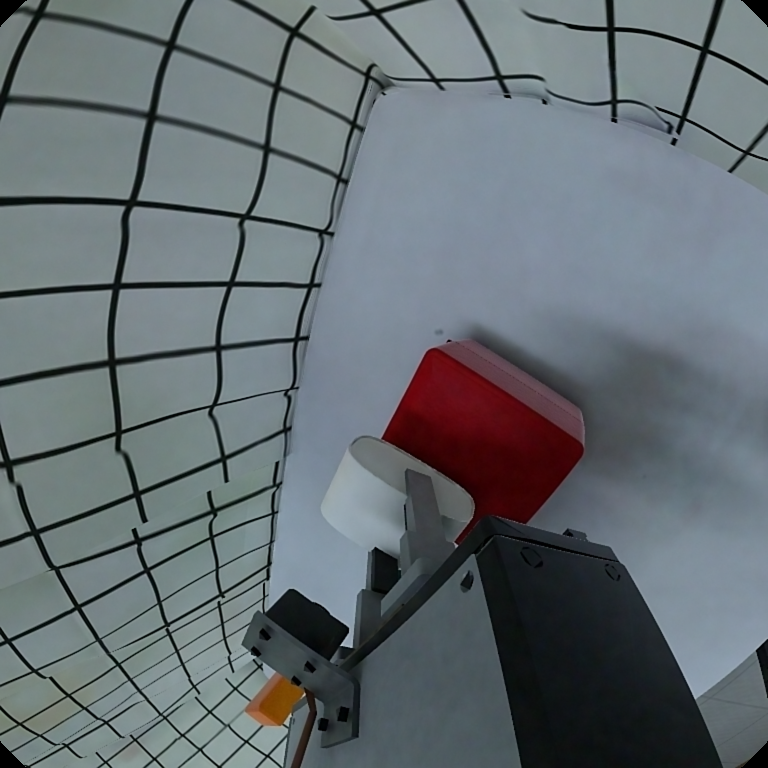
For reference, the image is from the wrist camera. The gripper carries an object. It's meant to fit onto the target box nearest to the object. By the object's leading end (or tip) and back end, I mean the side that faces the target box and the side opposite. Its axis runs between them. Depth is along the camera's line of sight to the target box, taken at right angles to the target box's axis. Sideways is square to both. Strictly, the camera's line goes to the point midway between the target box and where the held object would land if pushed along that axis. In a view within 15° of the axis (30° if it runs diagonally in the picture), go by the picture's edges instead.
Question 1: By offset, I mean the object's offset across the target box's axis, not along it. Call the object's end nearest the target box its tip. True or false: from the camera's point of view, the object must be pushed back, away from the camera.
False

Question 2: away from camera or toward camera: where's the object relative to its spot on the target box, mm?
away from camera, 20.9 mm

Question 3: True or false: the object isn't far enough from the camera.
False

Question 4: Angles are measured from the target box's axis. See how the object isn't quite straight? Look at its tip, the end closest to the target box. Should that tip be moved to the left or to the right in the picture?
Right

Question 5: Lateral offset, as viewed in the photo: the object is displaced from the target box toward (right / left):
Left
